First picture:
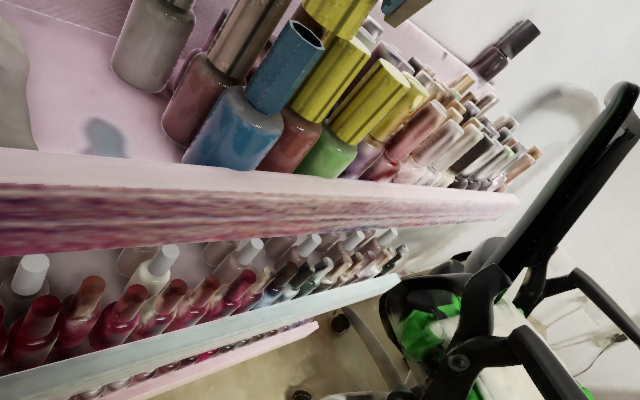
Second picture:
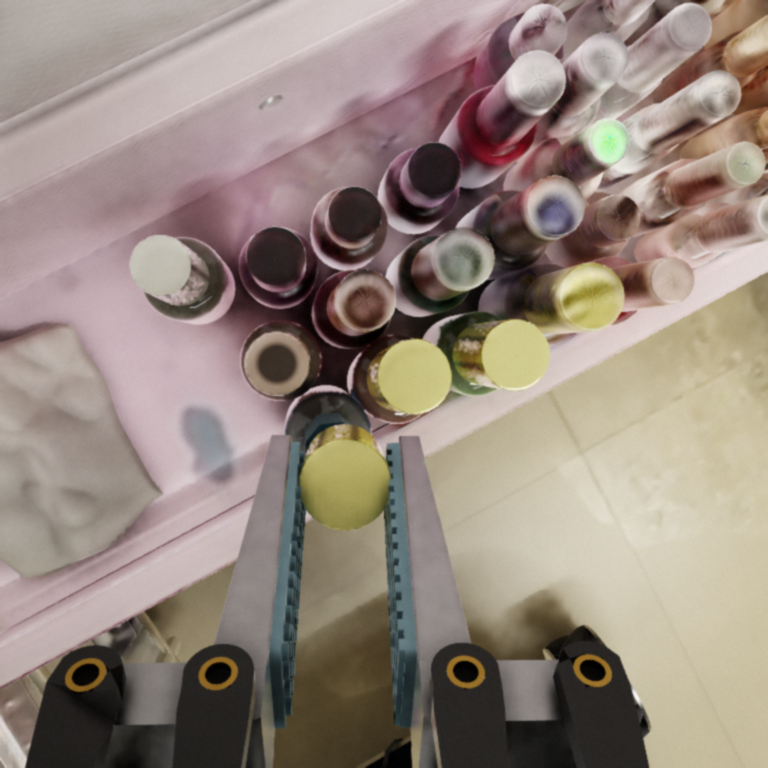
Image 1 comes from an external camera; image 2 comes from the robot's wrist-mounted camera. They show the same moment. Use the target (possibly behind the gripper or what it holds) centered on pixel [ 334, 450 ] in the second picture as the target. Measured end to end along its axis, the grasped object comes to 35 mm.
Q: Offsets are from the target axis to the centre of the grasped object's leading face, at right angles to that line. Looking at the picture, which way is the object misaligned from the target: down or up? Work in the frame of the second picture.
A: Down
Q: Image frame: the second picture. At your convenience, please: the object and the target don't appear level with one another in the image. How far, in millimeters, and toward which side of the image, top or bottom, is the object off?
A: Toward the bottom, 2.3 mm
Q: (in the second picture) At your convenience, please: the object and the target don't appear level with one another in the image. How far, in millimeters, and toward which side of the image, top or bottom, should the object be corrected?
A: Toward the top, 2.3 mm
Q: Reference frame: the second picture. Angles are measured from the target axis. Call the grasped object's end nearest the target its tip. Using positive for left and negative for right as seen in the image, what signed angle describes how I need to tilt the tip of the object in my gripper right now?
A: 3°
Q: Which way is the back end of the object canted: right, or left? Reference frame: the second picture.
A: It's canted left.
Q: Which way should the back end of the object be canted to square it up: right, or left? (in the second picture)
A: It should be canted right.
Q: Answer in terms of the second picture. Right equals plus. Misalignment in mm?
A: 2.4 mm
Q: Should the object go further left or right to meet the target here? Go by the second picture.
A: left
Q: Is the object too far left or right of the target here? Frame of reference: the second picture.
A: right
